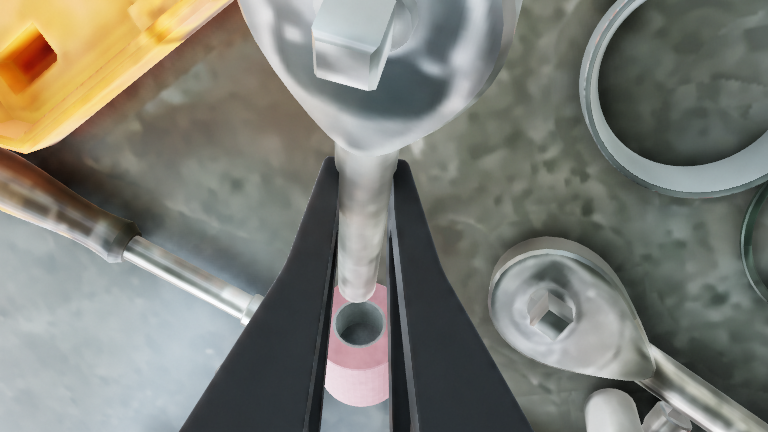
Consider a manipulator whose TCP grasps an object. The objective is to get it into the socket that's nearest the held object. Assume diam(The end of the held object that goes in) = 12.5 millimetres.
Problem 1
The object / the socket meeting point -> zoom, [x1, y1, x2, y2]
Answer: [260, 150, 460, 350]
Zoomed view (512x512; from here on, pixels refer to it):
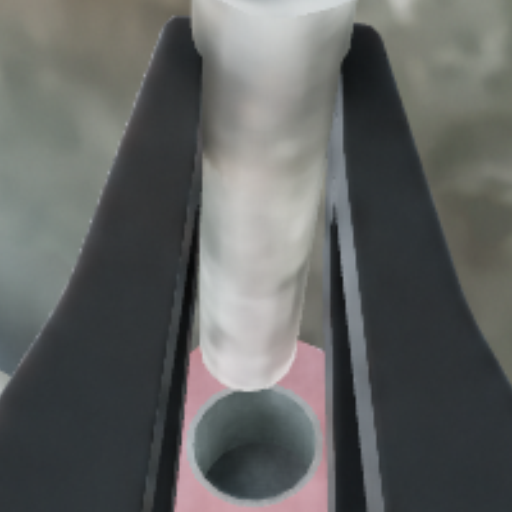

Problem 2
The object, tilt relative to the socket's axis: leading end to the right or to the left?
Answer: Left

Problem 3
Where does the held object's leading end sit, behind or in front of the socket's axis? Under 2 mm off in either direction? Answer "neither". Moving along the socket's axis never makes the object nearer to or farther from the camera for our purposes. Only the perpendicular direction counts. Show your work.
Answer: Leading end at [248, 348], socket at [254, 442]
Gap along the axis ≈ 29.0 mm
Pushed straight in, it lands at [254, 444]
Its miss has a component of 1.8 px toward the viewer
Scale that way ≈ 6.2 px/mm
Offset = 1.8 / 6.2 = 0.3 mm
Final answer: neither

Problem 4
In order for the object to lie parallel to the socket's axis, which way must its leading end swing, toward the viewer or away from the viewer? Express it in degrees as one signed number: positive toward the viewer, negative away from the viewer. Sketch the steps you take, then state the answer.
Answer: Leading end at [248, 348]
50 mm back along its center line: [260, 190]
If it were straight, that would be at [232, 119]
The difference has a component of 67.5 px toward the viewer
At about 7.68 px/mm, that's 67.5 / 7.68 = 8.8 mm
Its back end leans asin(8.8 / 50) = 10° that way, so its leading end points away from the viewer
Final answer: +10

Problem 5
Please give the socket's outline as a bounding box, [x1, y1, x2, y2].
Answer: [193, 388, 315, 499]

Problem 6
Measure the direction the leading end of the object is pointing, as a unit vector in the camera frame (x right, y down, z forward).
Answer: [-0.07, 0.43, 0.90]

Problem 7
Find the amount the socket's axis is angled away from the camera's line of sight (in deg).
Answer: 26 degrees
